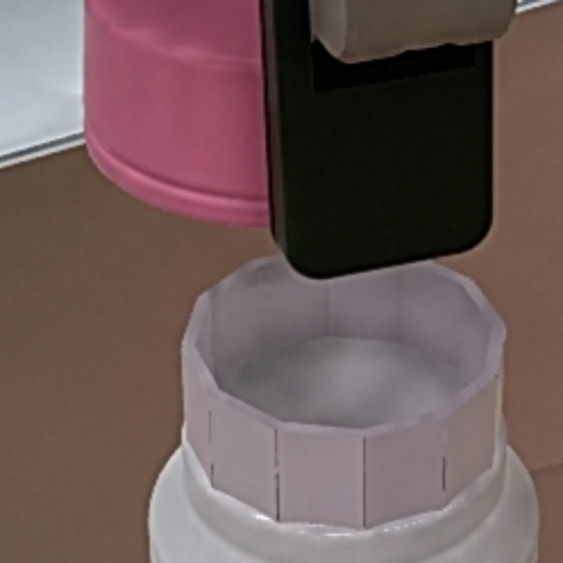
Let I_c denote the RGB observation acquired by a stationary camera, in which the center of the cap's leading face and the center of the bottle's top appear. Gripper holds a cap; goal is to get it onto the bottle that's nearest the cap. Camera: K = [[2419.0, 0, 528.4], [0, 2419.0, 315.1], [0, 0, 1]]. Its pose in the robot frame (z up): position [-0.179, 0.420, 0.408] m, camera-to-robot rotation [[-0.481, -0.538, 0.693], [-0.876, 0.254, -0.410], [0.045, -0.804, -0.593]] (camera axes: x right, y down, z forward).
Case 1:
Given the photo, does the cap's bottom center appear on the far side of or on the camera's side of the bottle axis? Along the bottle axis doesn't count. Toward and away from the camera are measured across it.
far side
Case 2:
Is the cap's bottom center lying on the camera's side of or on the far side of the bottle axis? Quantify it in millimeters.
far side, 18.2 mm
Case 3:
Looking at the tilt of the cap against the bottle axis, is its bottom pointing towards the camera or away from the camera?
towards
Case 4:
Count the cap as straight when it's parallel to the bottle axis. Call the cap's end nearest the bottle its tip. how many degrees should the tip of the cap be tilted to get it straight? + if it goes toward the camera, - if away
-4°
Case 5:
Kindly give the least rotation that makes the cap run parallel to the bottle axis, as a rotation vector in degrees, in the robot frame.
[-4, -3, 0]
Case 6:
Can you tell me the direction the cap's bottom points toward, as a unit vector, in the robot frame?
[-0.05, 0.06, -1.00]
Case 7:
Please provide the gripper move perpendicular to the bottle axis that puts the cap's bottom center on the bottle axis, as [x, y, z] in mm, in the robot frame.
[-19.7, 0.5, 0.0]
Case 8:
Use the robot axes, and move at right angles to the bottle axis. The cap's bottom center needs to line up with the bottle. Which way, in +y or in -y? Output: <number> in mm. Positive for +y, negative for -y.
0.5
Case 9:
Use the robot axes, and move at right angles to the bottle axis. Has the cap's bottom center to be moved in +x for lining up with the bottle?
no
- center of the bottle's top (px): [345, 335]
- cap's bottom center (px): [271, 140]
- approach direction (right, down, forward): [-0.04, 0.80, 0.59]
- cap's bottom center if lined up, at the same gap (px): [345, 236]
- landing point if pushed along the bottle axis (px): [273, 237]
